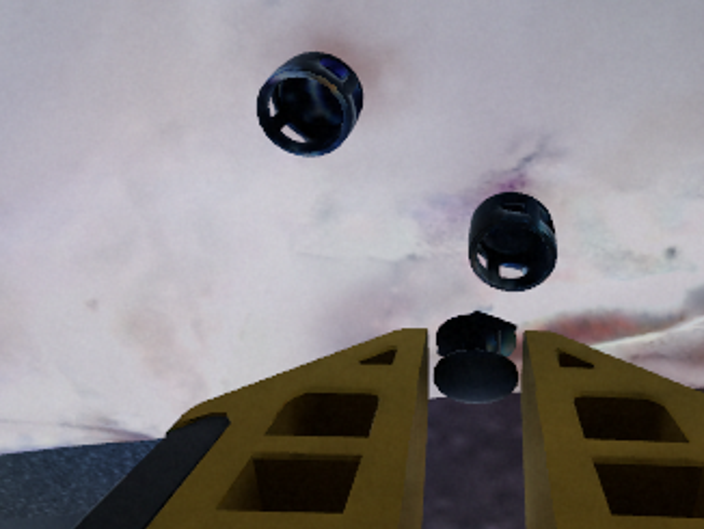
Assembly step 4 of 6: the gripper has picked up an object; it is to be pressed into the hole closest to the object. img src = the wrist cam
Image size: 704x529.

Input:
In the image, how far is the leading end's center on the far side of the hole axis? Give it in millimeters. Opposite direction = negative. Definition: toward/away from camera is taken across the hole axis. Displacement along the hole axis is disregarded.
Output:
5
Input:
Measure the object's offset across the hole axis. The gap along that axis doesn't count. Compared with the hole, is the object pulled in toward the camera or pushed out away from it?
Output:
Pushed out
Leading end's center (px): (475, 336)
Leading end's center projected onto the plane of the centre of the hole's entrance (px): (478, 279)
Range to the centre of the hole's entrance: 10.5 cm
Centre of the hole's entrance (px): (512, 258)
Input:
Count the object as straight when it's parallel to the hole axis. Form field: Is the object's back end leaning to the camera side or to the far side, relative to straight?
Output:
The back end leans 12.2° to the far side.
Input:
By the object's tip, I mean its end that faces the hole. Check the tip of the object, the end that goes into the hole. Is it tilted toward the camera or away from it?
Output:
Toward the camera
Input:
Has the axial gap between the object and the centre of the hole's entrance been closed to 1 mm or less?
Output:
No
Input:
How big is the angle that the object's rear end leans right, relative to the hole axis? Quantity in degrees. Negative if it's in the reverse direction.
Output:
1.6
